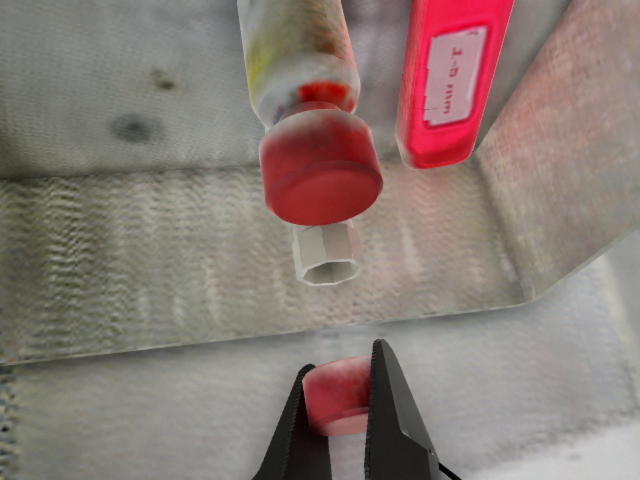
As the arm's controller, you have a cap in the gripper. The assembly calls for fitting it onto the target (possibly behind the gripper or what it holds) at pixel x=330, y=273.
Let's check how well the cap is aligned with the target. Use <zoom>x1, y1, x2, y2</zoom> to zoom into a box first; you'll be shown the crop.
<zoom>220, 190, 510, 480</zoom>
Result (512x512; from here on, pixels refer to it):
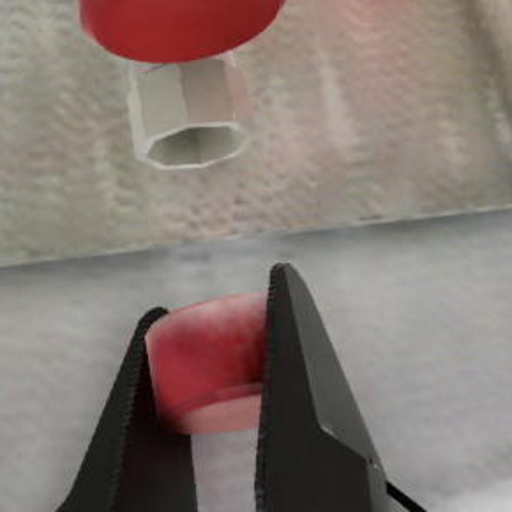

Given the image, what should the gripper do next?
Swing the cap's back end 5 deg farther from the camera, pivoting on its leading end. Move the cap 0.0066 m closer to the camera. Then push it straight on.
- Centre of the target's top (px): (195, 146)
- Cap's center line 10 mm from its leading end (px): (238, 391)
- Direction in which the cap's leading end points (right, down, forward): [-0.16, -0.85, 0.51]
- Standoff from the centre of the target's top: 0.0242 m
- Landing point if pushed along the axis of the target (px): (197, 163)
